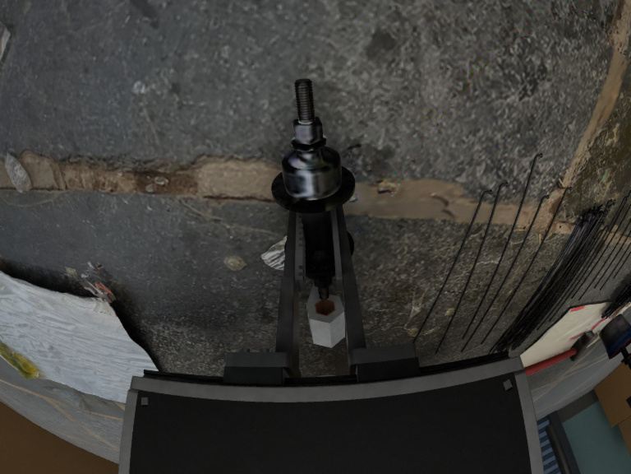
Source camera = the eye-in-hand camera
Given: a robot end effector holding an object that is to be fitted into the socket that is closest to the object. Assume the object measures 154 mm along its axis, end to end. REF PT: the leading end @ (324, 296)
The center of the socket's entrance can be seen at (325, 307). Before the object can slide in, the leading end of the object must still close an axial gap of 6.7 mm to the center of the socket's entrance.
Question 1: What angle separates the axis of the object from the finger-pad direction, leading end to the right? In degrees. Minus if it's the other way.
-1
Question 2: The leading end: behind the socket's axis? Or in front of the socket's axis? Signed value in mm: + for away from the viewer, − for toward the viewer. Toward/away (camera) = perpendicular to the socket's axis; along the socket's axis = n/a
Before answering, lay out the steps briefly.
Leading end at (324, 296), socket at (325, 307)
Gap along the axis ≈ 6.7 mm
Pushed straight in, it lands at (324, 302)
Its miss has a component of 5.3 px away from the viewer
Scale that way ≈ 1.04 px/mm
Offset = 5.3 / 1.04 = 5.1 mm
Answer: 5.1
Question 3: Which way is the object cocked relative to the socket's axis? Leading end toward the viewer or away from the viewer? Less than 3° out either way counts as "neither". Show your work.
Leading end at (324, 296)
50 mm back along its center line: (319, 251)
If it were straight, that would be at (319, 245)
The difference has a component of 5.1 px toward the viewer
At about 1.06 px/mm, that's 5.1 / 1.06 = 4.8 mm
Its back end leans asin(4.8 / 50) = 6° that way, so its leading end points away from the viewer
Answer: Away
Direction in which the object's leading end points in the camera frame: [0.08, 0.71, 0.70]
